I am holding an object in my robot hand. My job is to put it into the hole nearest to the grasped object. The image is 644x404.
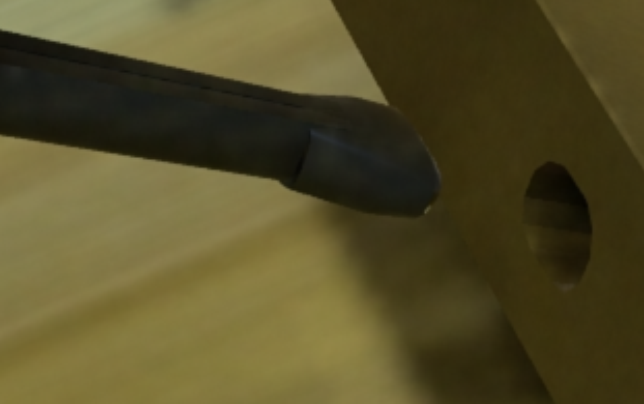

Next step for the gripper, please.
Shift the object 3.3 mm toward the bottom of the picture and 0.6 mm away from the viewer. Then slide it straight in.
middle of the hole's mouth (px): (557, 223)
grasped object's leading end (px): (420, 165)
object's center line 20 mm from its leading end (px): (214, 128)
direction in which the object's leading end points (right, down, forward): [0.84, 0.10, 0.54]
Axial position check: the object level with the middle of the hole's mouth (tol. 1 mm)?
no
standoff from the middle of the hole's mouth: 14.9 mm
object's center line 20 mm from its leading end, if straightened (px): (212, 132)
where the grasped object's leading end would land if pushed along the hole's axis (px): (566, 188)
